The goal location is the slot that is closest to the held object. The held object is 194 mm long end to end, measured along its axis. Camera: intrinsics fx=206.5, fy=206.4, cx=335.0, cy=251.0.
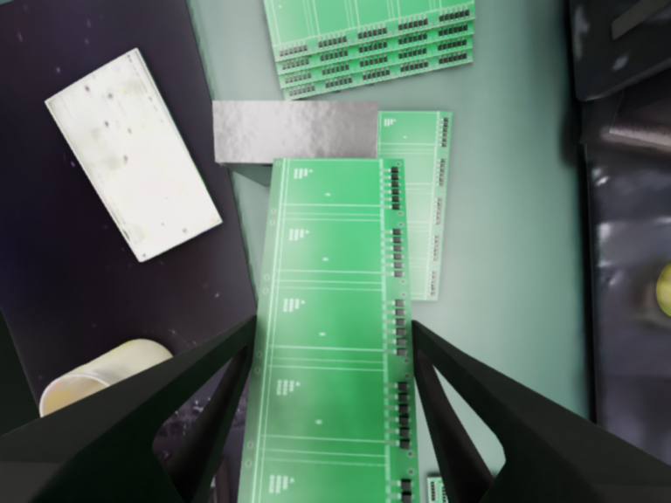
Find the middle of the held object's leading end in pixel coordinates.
x=338, y=159

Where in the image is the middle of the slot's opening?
x=295, y=165

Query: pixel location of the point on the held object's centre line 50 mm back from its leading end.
x=335, y=236

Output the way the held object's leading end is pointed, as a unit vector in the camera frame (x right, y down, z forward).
[0.03, -0.98, 0.21]

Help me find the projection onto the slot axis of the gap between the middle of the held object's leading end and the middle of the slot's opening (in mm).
1.1 mm

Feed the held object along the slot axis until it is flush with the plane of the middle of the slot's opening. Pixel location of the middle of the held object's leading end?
x=338, y=157

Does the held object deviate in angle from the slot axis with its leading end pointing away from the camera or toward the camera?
Away

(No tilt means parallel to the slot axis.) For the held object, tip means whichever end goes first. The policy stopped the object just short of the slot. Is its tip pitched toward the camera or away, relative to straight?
Its tip is pitched away from the camera.

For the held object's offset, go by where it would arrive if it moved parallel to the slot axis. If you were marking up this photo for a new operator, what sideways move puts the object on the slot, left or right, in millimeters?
Left, 28.1 mm

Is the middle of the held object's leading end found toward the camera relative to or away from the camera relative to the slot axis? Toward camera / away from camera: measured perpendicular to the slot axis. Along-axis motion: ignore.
Toward
